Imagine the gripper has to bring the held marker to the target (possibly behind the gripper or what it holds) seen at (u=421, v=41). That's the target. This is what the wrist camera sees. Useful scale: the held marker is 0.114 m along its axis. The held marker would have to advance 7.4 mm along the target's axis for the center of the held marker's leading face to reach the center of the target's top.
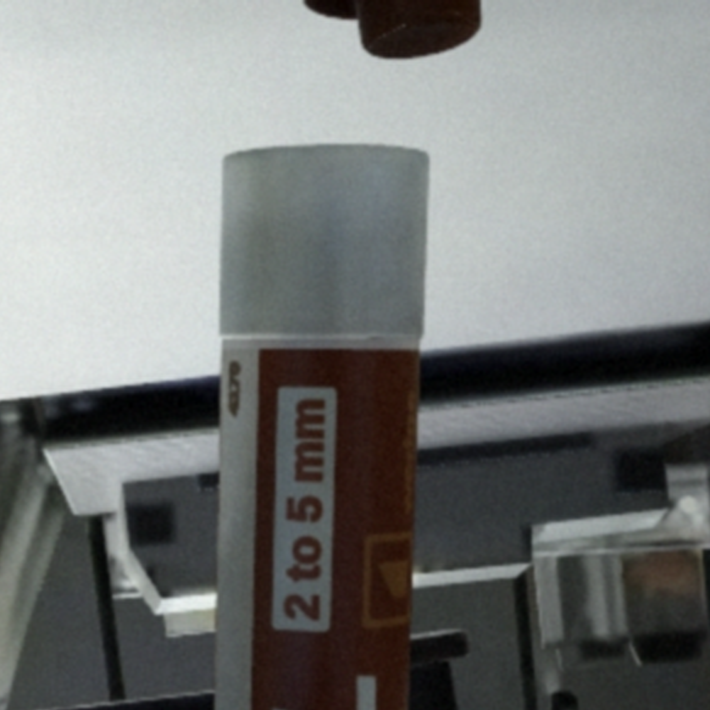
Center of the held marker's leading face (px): (325, 155)
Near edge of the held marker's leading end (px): (318, 143)
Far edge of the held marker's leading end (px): (331, 165)
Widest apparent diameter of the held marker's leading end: 207 px
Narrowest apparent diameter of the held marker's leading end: 23 px
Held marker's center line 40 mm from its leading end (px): (312, 608)
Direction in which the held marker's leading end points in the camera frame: [0.00, -0.99, -0.12]
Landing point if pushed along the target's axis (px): (315, 72)
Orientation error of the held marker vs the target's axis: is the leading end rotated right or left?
Right
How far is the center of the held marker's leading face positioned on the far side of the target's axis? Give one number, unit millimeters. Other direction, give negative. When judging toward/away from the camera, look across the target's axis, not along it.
3
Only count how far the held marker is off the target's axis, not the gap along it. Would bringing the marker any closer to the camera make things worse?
No
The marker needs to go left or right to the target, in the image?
Right
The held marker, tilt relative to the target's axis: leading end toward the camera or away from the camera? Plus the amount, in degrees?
Toward, 8°
